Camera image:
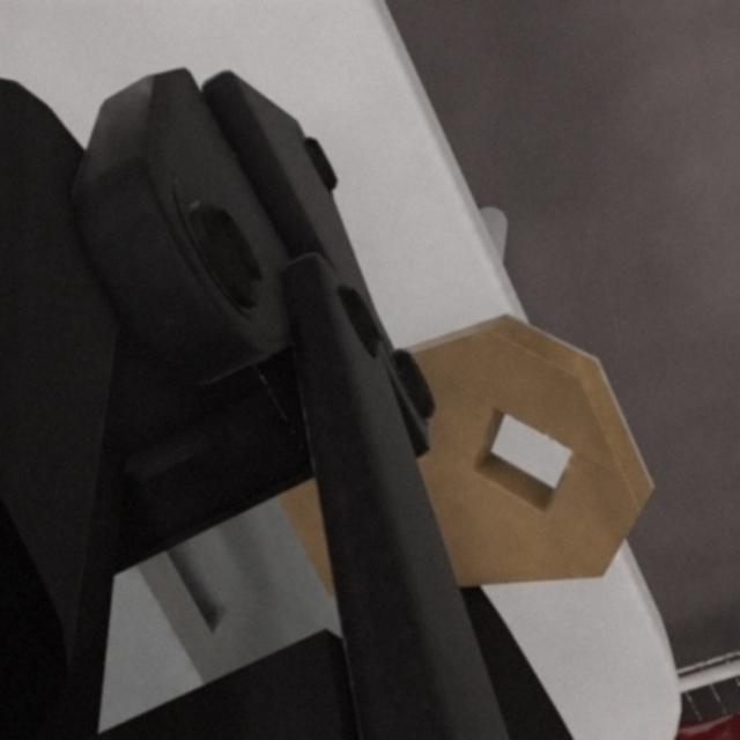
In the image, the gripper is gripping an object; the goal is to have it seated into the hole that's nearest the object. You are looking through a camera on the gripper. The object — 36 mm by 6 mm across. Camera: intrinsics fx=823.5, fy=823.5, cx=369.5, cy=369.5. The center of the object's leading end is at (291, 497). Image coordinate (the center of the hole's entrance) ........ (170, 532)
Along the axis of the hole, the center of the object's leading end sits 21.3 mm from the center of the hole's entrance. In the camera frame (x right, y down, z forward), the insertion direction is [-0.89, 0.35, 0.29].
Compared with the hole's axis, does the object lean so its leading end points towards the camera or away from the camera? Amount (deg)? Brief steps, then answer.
If it were straight, the object would be seen about 65° from end-on
It's seen about 41° from end-on
Its tail end leans 65 - 41 = 24° towards the camera, so its leading end points away from the camera
Answer: 24° away
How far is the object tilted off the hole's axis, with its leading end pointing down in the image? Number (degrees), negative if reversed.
-5
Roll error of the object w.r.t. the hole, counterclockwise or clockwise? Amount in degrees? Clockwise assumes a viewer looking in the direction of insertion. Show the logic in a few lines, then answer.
Across its leading end, its midline runs from (243, 404) to (338, 586)
Matched to the hole, that would run from (240, 406) to (341, 583)
So it's rolled about 2° clockwise
Answer: 2° clockwise
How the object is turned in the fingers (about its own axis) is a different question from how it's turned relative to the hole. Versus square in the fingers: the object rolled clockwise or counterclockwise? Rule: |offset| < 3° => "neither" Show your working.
Across its leading end, its midline runs from (243, 404) to (338, 586)
Square in the fingers, that would run from (241, 405) to (340, 584)
So it's rolled about 2° clockwise
Answer: neither
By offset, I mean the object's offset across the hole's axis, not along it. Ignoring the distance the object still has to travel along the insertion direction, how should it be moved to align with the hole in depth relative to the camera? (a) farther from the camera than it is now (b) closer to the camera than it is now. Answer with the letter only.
b
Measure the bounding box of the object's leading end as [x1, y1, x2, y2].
[230, 396, 348, 597]
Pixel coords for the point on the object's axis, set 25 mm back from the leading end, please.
(400, 476)
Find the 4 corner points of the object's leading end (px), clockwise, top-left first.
(230, 412), (254, 396), (348, 576), (328, 597)
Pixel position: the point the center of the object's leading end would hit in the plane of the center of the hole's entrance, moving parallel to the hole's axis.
(187, 533)
